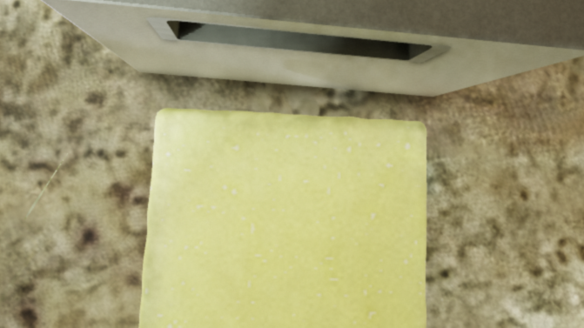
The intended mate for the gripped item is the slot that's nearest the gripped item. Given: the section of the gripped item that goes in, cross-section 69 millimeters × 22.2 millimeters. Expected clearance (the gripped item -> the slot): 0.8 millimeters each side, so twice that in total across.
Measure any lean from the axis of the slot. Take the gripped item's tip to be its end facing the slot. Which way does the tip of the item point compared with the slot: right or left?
Left

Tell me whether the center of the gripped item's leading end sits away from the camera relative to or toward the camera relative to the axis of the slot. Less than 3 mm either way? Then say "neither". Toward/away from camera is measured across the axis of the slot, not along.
neither

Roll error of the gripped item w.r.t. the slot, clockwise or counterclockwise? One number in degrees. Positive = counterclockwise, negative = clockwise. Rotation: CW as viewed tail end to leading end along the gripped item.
+5.0

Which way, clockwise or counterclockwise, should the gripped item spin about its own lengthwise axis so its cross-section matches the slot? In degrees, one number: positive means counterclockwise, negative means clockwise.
-5.0

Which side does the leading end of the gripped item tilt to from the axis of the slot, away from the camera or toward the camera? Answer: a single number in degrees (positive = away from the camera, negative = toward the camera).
+0.5

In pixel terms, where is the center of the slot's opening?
(299, 42)

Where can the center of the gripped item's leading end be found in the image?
(291, 115)

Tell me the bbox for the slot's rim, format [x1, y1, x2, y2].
[165, 19, 436, 60]

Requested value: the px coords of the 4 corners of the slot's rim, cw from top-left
(165, 19), (436, 45), (408, 60), (177, 39)

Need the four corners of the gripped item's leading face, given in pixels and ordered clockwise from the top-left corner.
(155, 106), (426, 117), (407, 122), (174, 113)

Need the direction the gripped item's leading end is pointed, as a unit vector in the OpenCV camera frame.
[0.04, -0.99, 0.15]

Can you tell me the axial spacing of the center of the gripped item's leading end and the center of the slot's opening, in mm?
21 mm

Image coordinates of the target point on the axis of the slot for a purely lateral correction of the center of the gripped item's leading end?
(294, 115)

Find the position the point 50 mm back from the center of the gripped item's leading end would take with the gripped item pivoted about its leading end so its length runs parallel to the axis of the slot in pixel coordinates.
(277, 309)
